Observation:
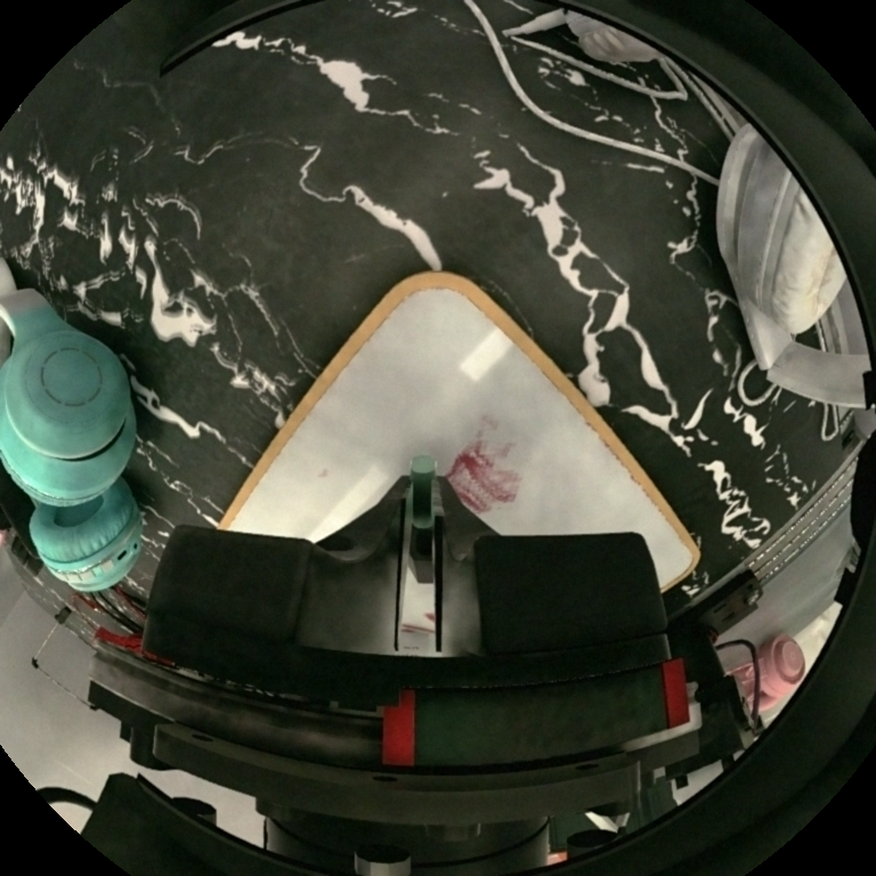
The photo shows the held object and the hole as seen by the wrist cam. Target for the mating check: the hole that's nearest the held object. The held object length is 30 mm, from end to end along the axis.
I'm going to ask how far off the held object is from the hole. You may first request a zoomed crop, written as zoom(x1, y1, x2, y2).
zoom(360, 420, 520, 580)
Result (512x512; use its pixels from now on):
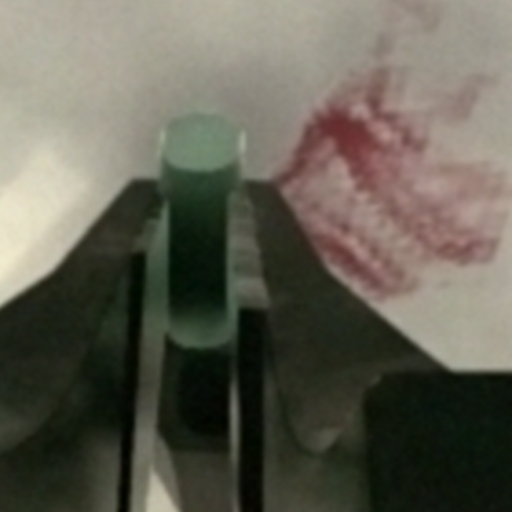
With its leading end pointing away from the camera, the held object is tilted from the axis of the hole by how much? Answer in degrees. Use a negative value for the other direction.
-12
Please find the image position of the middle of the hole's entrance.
(213, 392)
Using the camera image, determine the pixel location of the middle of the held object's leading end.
(201, 317)
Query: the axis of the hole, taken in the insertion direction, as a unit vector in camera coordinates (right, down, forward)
[0.04, 0.71, 0.70]
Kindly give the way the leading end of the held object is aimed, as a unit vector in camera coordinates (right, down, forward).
[-0.02, 0.85, 0.52]
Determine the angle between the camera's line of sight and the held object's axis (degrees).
46°
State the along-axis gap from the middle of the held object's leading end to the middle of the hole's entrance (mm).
20.9 mm
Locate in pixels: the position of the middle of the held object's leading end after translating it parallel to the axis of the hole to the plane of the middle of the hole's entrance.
(210, 392)
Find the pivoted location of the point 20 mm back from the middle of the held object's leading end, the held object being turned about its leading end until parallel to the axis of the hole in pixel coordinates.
(190, 229)
